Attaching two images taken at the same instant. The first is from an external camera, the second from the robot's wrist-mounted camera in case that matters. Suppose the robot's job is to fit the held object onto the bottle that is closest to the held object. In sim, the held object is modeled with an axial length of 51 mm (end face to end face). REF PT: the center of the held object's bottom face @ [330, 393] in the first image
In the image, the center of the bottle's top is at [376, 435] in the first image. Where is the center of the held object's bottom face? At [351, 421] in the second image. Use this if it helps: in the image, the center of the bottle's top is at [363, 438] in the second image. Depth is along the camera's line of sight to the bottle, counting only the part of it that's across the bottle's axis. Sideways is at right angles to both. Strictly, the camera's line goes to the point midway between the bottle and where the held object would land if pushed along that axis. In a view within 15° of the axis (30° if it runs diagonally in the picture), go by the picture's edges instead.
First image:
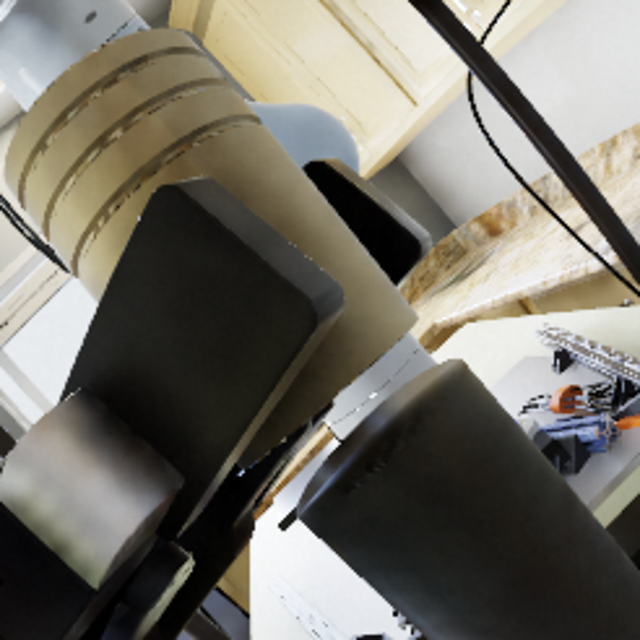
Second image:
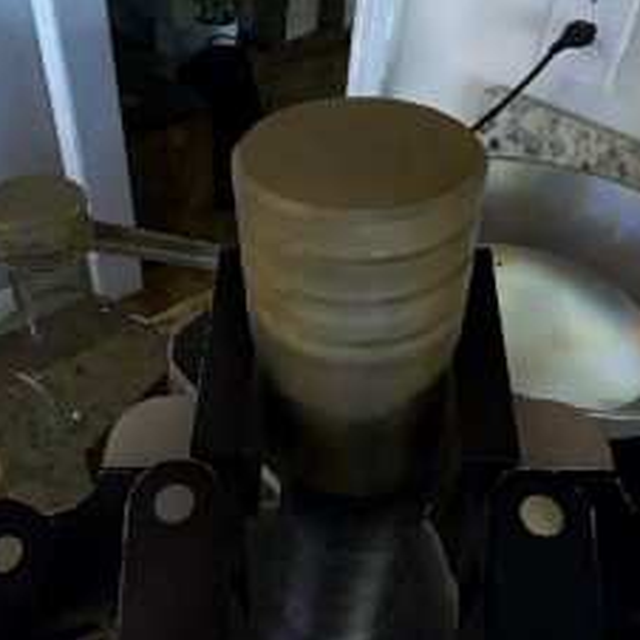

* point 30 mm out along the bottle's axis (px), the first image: [213, 259]
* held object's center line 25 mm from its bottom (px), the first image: [208, 247]
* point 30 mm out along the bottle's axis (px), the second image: [386, 314]
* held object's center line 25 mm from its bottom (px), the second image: [354, 309]
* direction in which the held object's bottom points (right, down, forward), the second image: [0.03, 0.76, 0.65]
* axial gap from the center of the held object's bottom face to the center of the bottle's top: 7.5 mm
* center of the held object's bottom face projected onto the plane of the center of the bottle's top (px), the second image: [347, 448]
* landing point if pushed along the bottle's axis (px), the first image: [369, 434]
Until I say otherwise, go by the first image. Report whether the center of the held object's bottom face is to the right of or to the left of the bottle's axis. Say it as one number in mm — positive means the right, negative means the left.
-0.6
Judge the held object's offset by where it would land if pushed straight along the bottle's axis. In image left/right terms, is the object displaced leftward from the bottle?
Yes
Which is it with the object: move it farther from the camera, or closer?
Move it closer to the camera, 3.7 mm.
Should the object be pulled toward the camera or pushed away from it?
pulled
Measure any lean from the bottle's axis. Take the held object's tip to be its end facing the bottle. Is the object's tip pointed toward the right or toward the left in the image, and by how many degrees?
Toward the left, 2.8°
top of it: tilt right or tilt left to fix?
left
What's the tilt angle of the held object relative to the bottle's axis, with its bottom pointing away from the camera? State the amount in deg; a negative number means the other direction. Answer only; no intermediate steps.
-4.4
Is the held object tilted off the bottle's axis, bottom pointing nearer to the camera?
yes
